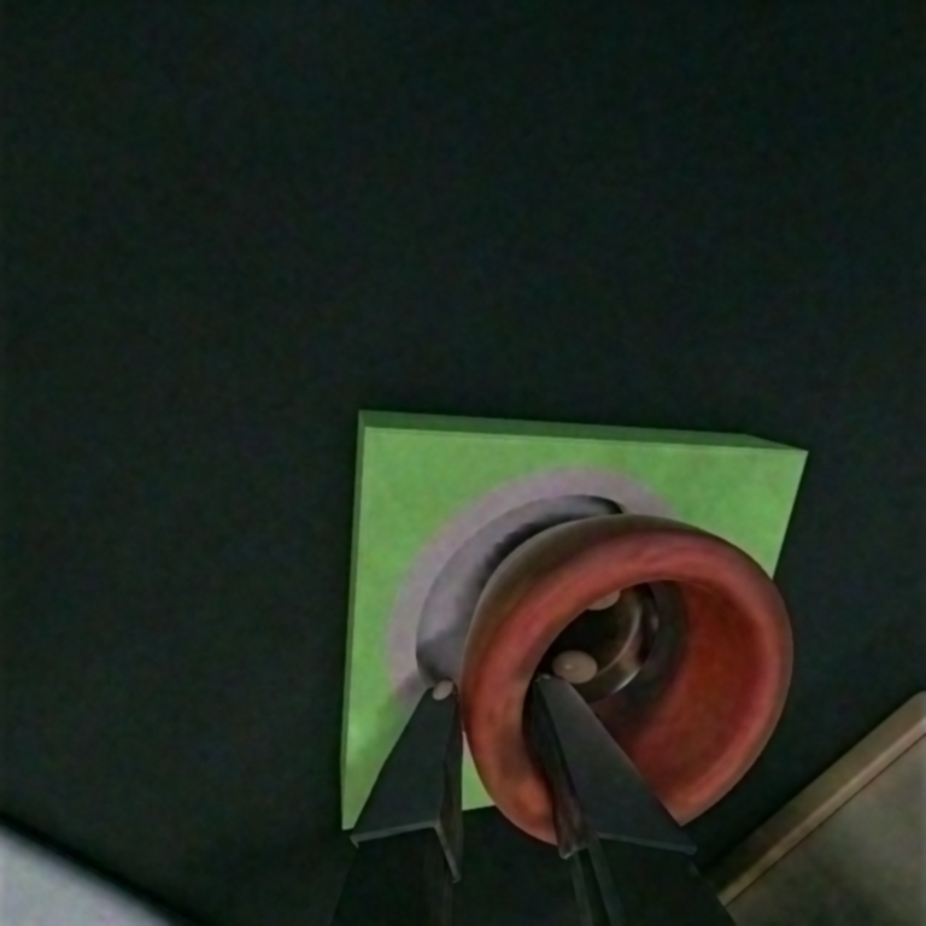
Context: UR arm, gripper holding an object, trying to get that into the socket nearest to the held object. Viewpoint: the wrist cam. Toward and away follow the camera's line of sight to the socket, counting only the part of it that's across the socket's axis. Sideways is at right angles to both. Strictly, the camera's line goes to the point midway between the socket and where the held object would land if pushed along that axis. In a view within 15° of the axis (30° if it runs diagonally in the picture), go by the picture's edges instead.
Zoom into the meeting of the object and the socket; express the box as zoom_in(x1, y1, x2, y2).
zoom_in(356, 350, 926, 920)
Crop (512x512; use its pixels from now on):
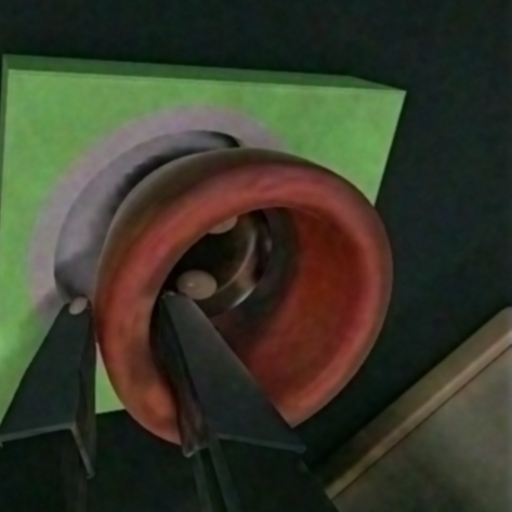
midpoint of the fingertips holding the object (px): (122, 299)
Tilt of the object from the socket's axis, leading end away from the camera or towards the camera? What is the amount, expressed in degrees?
away, 3°
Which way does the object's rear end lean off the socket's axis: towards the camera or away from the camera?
towards
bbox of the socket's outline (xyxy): [53, 130, 288, 354]
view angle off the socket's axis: 42°
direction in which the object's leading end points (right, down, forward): [-0.24, -0.21, 0.95]
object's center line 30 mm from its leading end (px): (257, 313)
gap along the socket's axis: 2.5 mm
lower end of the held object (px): (195, 242)
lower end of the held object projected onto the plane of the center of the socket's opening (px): (191, 237)
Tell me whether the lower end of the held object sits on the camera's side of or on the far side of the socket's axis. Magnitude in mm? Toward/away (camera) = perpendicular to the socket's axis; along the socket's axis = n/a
camera's side, 0.4 mm
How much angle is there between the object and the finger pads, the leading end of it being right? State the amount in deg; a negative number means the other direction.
-14
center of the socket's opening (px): (178, 249)
